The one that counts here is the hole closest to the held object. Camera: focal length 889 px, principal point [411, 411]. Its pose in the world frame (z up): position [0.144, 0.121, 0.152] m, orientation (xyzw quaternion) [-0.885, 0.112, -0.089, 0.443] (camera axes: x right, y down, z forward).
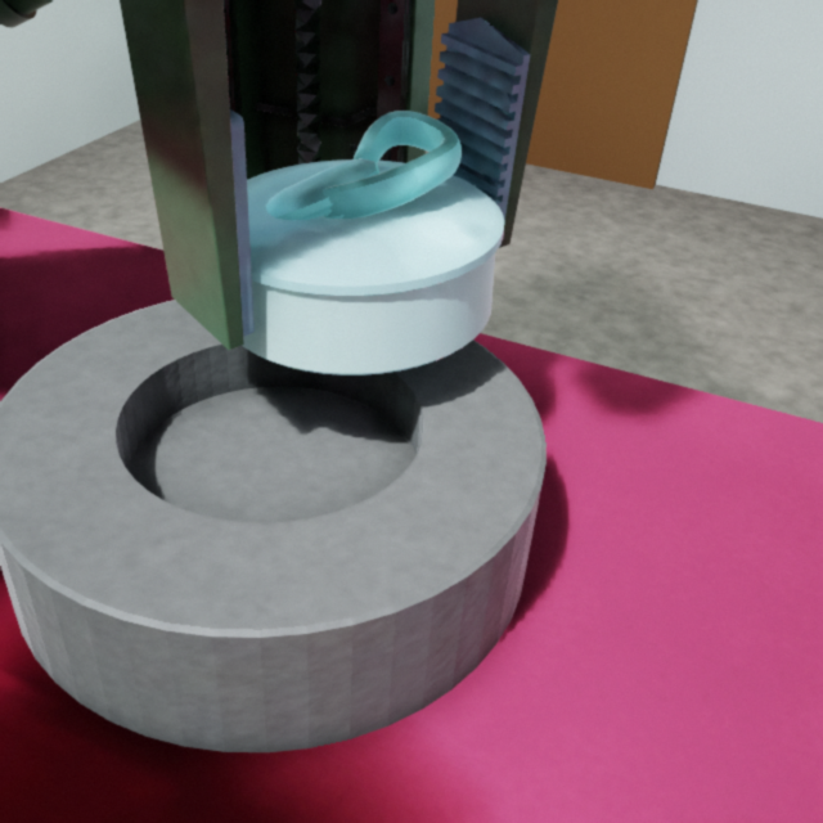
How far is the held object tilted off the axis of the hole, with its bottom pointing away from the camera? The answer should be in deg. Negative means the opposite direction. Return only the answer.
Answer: -1
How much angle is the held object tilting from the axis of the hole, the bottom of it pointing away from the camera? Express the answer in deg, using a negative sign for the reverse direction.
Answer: -1
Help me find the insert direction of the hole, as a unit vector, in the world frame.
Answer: [0.00, 0.00, -1.00]
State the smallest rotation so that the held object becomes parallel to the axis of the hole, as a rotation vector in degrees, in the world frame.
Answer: [2, 2, 0]
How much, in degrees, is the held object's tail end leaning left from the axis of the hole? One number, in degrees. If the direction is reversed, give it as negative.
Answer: 3
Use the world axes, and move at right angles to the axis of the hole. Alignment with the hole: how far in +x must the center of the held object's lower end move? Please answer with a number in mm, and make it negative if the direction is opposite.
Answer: -23.9
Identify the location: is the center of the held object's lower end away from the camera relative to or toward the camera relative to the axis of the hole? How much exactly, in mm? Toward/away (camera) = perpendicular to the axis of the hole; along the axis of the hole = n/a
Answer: 27.3 mm away
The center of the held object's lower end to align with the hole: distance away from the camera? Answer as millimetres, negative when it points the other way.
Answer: -27.3
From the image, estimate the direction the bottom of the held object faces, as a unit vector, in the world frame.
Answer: [0.04, -0.03, -1.00]
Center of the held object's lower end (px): [356, 304]
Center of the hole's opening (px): [273, 417]
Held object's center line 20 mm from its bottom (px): [354, 225]
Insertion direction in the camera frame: [-0.06, 0.80, 0.59]
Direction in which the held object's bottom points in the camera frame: [-0.01, 0.82, 0.58]
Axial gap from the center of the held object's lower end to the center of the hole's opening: 13.2 mm
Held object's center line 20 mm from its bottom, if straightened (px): [358, 225]
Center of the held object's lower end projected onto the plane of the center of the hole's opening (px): [355, 350]
